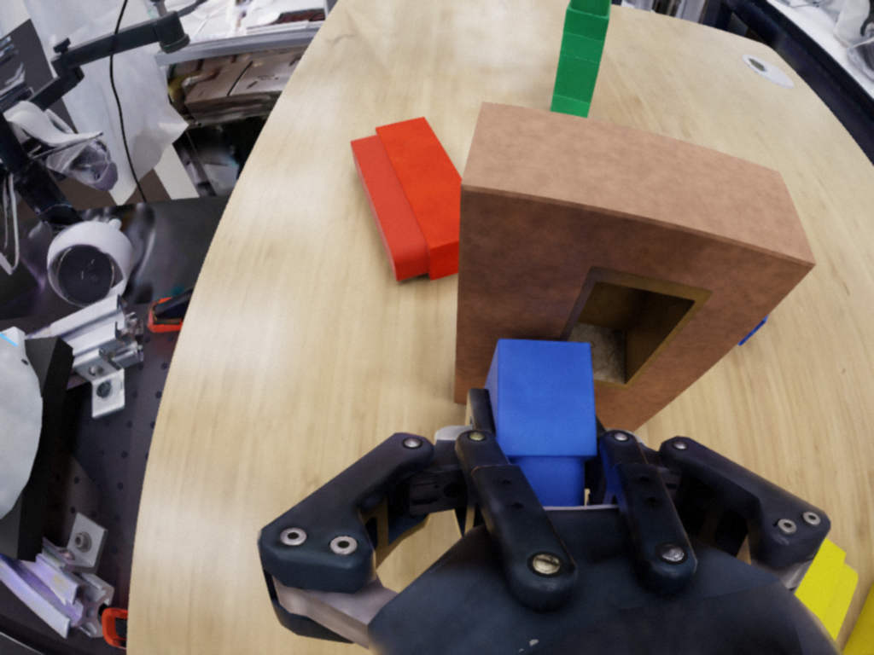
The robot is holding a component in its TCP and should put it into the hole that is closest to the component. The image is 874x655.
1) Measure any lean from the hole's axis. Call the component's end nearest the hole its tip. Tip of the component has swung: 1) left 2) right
1

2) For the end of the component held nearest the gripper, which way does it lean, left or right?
right

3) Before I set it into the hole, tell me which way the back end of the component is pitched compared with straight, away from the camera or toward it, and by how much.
Away from the camera by 6°

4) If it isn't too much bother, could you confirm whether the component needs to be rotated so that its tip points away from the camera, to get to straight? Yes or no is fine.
Yes

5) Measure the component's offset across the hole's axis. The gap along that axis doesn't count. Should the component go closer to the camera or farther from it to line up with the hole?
Closer

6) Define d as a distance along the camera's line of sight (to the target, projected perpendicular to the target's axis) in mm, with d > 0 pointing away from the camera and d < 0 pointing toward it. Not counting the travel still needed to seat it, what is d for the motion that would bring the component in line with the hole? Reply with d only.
-20.3

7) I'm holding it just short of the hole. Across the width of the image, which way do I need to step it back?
To the right.
